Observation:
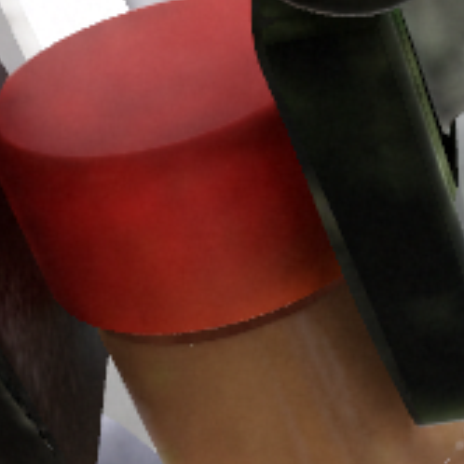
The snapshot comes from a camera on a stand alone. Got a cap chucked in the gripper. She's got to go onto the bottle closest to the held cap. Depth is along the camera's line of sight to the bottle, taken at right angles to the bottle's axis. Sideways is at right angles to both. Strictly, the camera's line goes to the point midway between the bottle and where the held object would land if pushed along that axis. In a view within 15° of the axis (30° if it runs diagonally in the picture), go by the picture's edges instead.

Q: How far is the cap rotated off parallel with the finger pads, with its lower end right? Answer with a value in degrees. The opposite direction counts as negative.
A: -2
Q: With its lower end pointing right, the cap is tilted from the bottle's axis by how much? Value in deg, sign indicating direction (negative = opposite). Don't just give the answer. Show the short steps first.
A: Lower end at [225, 232]
10 mm back along its center line: [181, 101]
If it were straight, that would be at [168, 103]
The difference has a component of 12.7 px right
At about 15.39 px/mm, that's 12.7 / 15.39 = 0.8 mm
Its top leans asin(0.8 / 10) = 5° that way, so its lower end points left
Final answer: -5
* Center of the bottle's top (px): [242, 248]
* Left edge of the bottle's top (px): [85, 309]
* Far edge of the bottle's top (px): [213, 183]
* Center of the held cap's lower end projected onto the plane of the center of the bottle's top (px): [233, 250]
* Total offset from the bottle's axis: 0.7 mm
